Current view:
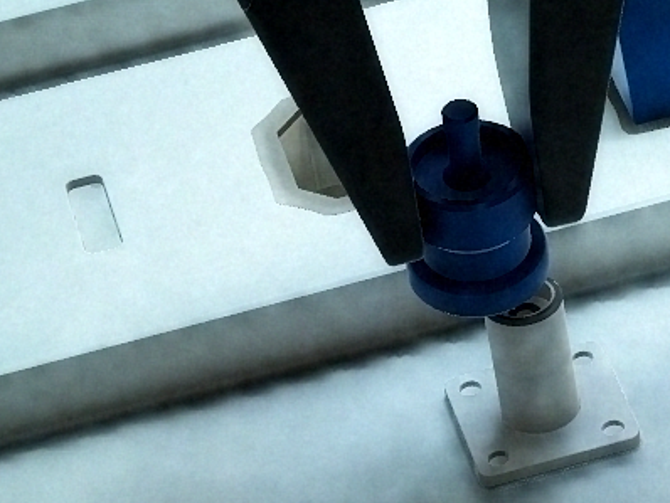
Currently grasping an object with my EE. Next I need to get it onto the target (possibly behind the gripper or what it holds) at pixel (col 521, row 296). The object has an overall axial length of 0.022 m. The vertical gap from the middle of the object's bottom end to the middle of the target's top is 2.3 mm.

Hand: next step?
Swing the object's upper end 2° left and 7° to the far side, pivoting on its leading end. Shift the object 4 mm right and 3 mm to the near side. Then guide it straight on.
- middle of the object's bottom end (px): [479, 269]
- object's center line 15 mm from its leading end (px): [466, 163]
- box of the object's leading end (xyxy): [407, 219, 550, 320]
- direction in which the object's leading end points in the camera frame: [0.03, 0.66, 0.75]
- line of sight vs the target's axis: 52°
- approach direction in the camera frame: [0.09, 0.74, 0.67]
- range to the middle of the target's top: 47.9 cm
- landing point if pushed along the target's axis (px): [482, 286]
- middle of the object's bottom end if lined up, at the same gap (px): [518, 279]
